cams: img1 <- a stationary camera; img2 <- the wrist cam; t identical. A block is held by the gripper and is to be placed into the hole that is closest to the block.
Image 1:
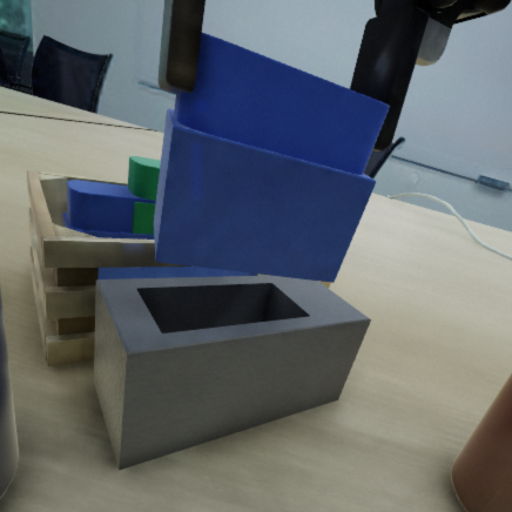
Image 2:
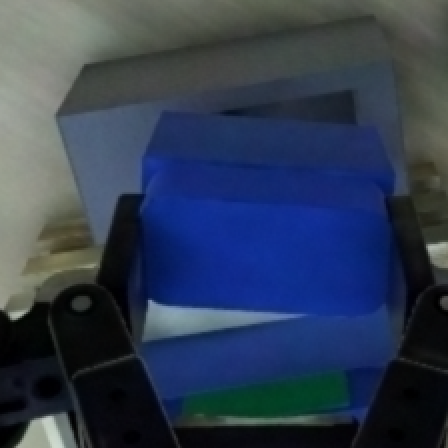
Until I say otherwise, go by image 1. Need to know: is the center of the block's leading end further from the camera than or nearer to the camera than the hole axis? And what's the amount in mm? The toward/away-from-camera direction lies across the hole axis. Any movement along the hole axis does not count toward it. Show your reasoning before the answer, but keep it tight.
Image 1: leading end at (244, 252), hole at (228, 303)
Image 2: leading end at (266, 168), hole at (266, 150)
Let g be the gap along the axis, d the offset away from image 1's camera, and s the offset to the right in image 1
s ≈ 2.2 mm
In image 1 it looks 19.3 mm out along the axis: 0.89 g + 0.46 d = 19.3
In image 2 it looks 5.4 mm out along the axis: 0.42 g + 0.84 d - 0.35 s = 5.4
Solving: g = 24.1 mm, d = -4.7 mm
So: 4.7 mm nearer
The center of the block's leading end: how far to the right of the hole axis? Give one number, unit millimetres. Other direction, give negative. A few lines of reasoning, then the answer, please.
Leading end at (244, 252), hole at (228, 303)
Gap along the axis ≈ 24.3 mm
Pushed straight in, it lands at (232, 309)
Its miss has a component of 5.6 px to the right
Scale that way ≈ 2.52 px/mm
Offset = 5.6 / 2.52 = 2.2 mm
So: +2.2
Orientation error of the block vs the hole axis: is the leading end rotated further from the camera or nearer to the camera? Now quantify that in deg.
4° further
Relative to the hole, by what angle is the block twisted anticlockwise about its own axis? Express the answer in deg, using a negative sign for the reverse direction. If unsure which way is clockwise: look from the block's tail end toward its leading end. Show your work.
Across its leading end, its midline runs from (154, 239) to (319, 262)
Matched to the hole, that would run from (158, 250) to (309, 253)
So it's rolled about 15° clockwise
So: -15
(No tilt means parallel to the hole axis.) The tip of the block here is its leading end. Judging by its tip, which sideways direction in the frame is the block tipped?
Left
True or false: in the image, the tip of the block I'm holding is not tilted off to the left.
False
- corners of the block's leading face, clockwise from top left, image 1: (153, 221), (305, 246), (334, 282), (155, 261)
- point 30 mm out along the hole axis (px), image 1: (242, 232)
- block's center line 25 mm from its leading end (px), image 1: (262, 185)
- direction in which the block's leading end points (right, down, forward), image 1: [-0.29, 0.82, 0.49]
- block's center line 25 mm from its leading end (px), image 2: (265, 202)
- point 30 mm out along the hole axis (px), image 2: (267, 193)
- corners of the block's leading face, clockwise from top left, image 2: (160, 110), (378, 126), (366, 223), (157, 209)
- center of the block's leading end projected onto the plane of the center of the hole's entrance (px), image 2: (265, 135)
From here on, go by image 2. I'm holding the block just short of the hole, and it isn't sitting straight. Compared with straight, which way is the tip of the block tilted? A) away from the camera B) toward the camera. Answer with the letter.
A
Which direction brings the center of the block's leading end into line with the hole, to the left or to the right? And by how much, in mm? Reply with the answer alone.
0.2 mm right
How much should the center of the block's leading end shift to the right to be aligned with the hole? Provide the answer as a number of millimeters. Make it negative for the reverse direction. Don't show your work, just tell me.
+0.2
